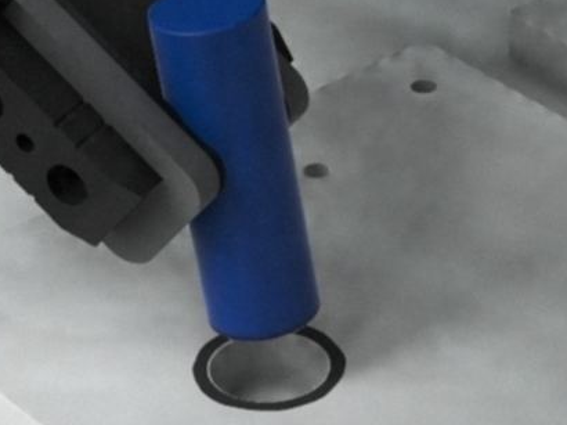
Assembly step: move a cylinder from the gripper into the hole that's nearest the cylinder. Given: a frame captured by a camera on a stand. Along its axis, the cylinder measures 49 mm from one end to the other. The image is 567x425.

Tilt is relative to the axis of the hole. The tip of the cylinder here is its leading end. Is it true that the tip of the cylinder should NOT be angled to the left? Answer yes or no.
no
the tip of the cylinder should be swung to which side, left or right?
left
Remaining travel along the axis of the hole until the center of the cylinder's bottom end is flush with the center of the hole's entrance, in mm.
9 mm
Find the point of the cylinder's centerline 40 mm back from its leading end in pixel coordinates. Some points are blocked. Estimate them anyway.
(217, 63)
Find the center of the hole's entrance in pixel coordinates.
(268, 366)
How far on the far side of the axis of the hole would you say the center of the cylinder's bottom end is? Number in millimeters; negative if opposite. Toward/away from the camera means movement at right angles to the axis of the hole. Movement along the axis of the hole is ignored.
0
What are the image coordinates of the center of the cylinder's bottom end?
(264, 312)
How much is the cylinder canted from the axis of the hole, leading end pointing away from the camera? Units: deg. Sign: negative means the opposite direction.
-2
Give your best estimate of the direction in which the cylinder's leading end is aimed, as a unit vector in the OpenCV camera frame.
[0.19, 0.85, 0.50]
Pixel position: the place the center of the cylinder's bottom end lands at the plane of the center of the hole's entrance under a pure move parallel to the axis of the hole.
(266, 366)
